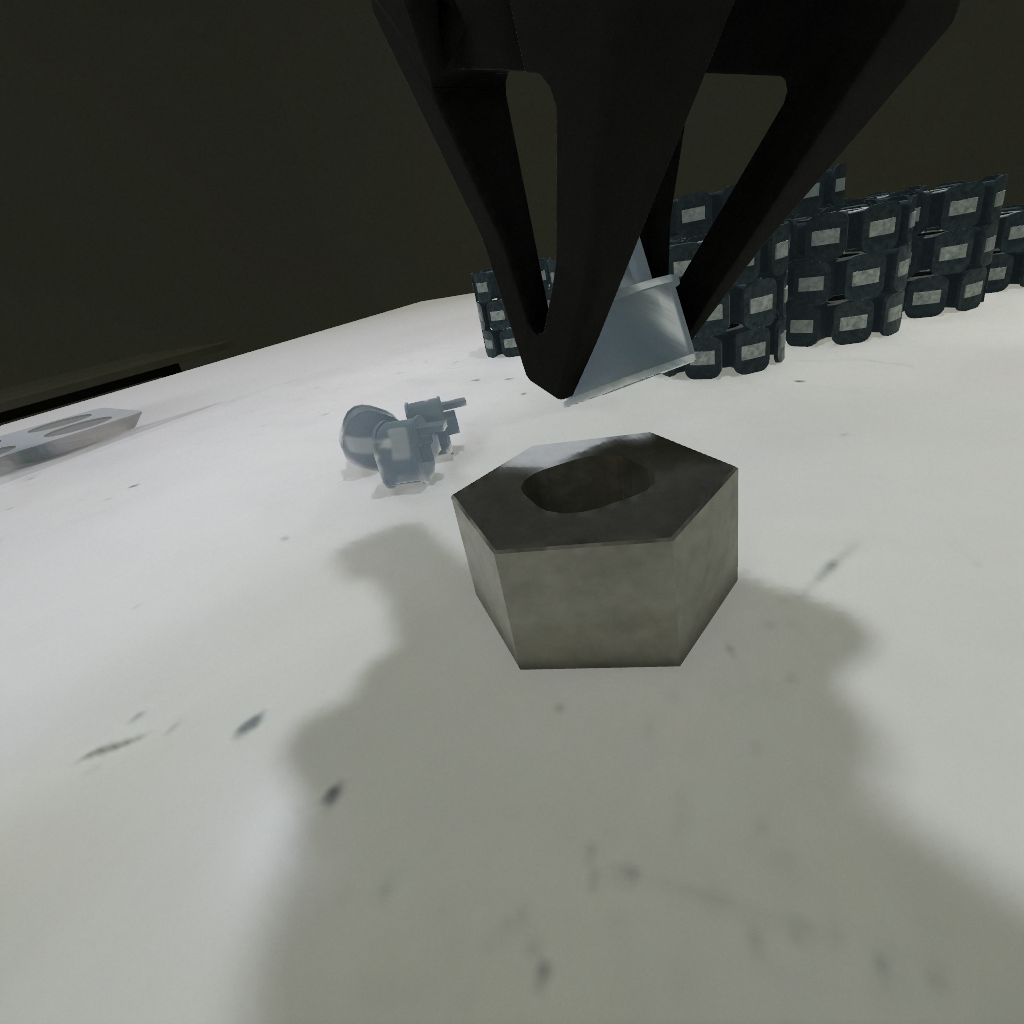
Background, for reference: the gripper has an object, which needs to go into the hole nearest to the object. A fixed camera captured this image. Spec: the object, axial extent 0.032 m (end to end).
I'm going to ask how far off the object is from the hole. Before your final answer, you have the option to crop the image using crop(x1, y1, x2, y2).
crop(420, 160, 890, 630)
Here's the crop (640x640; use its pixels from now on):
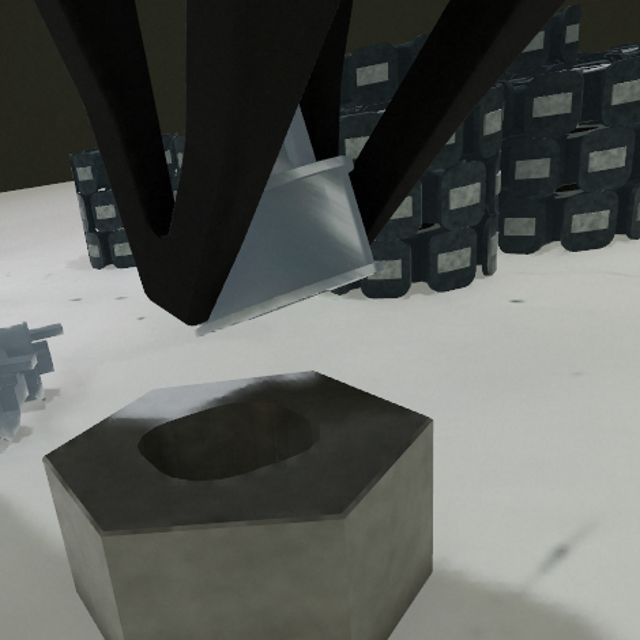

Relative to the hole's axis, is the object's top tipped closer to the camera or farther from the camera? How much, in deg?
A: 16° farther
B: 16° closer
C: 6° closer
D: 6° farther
A

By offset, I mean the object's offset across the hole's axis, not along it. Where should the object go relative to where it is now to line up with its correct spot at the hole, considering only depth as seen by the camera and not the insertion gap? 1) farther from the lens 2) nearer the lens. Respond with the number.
1

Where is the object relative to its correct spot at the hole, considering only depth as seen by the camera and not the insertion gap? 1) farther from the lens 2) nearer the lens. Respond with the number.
2

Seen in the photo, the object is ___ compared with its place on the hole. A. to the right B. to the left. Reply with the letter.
A

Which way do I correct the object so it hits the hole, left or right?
left

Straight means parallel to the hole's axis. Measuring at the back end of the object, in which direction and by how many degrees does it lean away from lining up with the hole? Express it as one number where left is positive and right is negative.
+12°

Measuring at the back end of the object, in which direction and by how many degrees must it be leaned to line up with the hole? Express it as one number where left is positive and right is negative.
-12°

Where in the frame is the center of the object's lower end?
[286, 306]

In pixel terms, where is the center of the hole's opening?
[225, 437]

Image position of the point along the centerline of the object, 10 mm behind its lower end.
[269, 251]

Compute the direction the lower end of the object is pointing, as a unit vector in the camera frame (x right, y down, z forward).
[0.33, 0.93, 0.14]

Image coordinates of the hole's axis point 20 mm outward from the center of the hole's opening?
[213, 340]

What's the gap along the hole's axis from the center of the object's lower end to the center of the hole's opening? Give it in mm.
25 mm

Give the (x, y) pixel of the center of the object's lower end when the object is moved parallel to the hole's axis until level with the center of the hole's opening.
[297, 432]

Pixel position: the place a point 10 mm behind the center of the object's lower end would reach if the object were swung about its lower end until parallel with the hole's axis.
[281, 249]
